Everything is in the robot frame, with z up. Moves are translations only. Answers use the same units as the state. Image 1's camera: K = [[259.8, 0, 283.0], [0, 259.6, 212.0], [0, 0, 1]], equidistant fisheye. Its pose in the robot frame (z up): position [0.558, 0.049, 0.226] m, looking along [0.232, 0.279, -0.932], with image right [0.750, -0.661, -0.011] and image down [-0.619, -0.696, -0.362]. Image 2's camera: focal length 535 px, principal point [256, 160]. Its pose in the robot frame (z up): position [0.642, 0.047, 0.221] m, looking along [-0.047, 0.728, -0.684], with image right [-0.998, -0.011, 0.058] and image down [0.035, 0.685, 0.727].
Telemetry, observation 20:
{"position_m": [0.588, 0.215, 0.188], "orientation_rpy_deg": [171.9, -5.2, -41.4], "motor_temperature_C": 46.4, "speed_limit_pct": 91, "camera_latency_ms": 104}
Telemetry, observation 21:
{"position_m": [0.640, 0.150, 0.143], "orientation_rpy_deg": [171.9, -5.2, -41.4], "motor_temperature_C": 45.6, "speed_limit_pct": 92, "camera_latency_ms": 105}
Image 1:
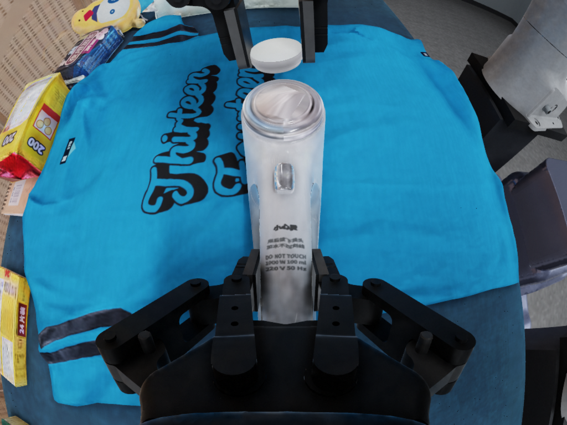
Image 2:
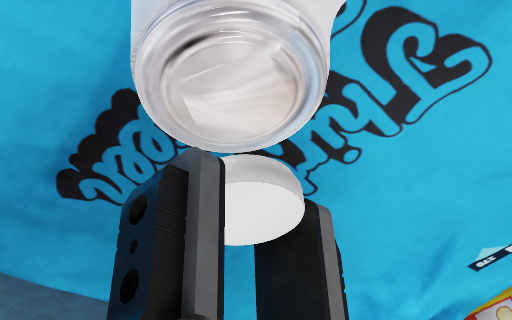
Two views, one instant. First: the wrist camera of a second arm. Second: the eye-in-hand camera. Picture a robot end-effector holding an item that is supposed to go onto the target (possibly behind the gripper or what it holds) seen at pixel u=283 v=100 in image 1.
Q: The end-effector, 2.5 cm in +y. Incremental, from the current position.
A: [0.000, 0.025, 0.000]
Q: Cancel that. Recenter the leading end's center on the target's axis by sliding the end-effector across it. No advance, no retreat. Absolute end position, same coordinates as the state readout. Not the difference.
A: [0.641, 0.147, 0.143]
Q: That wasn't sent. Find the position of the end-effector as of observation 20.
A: [0.588, 0.215, 0.188]
